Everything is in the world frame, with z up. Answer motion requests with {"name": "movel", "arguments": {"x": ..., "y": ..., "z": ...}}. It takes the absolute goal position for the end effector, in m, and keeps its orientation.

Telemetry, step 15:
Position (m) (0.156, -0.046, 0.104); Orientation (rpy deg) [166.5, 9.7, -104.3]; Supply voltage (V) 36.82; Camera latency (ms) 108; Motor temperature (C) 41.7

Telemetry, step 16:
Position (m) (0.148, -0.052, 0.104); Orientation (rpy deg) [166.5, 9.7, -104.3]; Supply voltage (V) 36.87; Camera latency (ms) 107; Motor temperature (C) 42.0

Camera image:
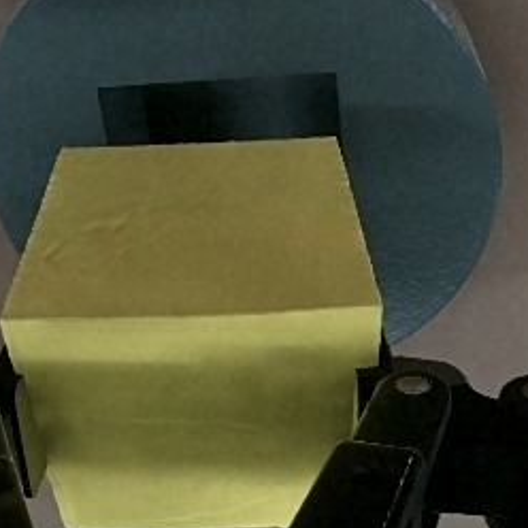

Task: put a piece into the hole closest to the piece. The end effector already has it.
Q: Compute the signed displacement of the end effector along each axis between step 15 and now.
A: (-0.008, -0.006, 0.000)
